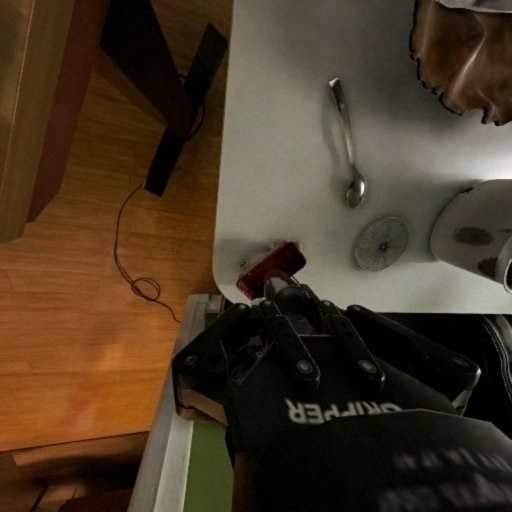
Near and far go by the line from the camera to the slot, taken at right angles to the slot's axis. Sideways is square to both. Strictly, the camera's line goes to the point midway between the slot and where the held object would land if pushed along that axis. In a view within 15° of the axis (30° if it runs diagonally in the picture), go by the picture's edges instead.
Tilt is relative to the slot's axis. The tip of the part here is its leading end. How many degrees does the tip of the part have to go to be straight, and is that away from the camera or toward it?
20°, toward the camera

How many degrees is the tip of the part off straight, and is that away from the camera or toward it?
20°, away from the camera

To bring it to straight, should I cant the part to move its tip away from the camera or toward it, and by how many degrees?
Tip toward the camera, 20°
